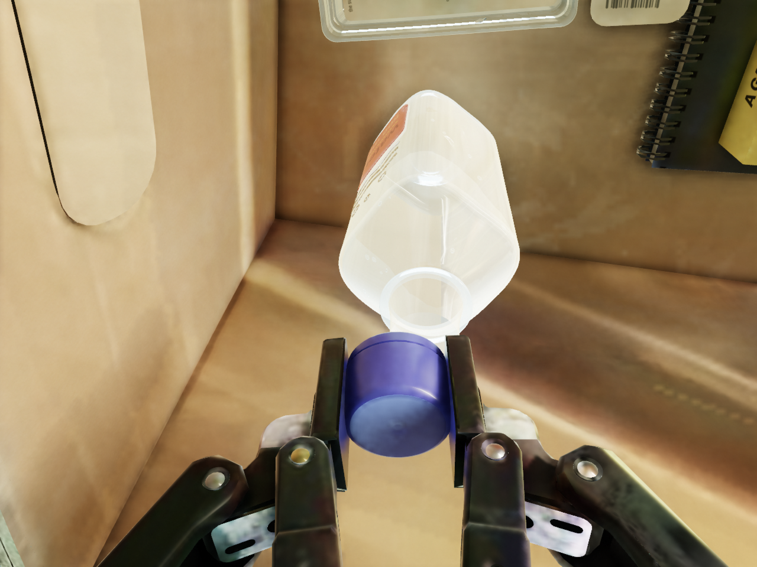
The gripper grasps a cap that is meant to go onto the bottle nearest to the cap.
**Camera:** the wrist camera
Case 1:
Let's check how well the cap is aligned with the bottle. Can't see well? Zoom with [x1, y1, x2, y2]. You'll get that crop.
[290, 220, 540, 470]
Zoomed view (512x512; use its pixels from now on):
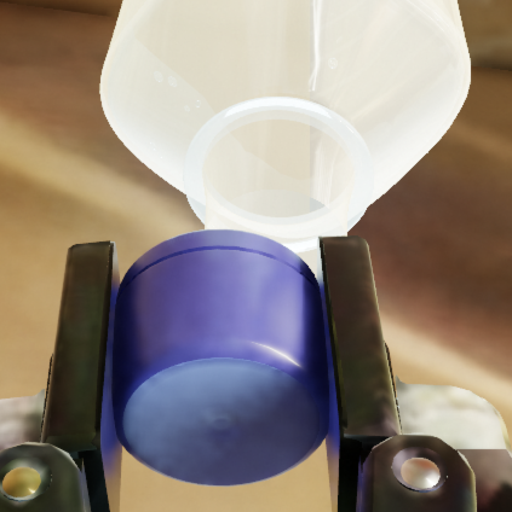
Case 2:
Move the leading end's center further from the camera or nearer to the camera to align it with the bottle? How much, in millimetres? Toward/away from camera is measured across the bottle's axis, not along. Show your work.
Leading end at [219, 301], bottle at [275, 246]
Gap along the axis ≈ 22.6 mm
Pushed straight on, it lands at [228, 205]
Its miss has a component of 37.6 px nearer to the camera
Scale that way ≈ 4.91 px/mm
Offset = 37.6 / 4.91 = 7.7 mm
Final answer: Further, 7.7 mm
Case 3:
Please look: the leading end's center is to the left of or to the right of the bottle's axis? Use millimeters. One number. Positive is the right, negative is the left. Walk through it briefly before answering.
Leading end at [219, 301], bottle at [275, 246]
Gap along the axis ≈ 22.6 mm
Pushed straight on, it lands at [228, 205]
Its miss has a component of 49.4 px to the left
Scale that way ≈ 6.28 px/mm
Offset = 49.4 / 6.28 = 7.9 mm
Final answer: -7.9
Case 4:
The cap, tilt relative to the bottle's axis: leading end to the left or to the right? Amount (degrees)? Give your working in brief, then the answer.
Leading end at [219, 301]
20 mm back along its center line: [221, 413]
If it were straight, that would be at [208, 407]
The difference has a component of 12.4 px to the right
At about 7.81 px/mm, that's 12.4 / 7.81 = 1.6 mm
Its back end leans asin(1.6 / 20) = 5° that way, so its leading end points to the left
Final answer: Left, 5°
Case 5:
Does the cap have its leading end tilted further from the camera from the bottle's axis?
No
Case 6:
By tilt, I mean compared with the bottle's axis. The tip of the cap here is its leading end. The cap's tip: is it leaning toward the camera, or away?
toward
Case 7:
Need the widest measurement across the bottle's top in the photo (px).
142 px
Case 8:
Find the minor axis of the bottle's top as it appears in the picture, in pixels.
109 px
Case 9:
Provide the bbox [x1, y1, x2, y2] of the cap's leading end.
[116, 225, 322, 371]
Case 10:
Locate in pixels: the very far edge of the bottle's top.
[270, 300]
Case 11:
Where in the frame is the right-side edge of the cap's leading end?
[322, 303]
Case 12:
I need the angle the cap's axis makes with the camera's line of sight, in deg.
45°
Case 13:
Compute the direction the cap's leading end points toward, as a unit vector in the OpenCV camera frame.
[0.01, -0.60, 0.80]
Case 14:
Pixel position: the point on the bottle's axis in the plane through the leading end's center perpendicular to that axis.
[271, 345]
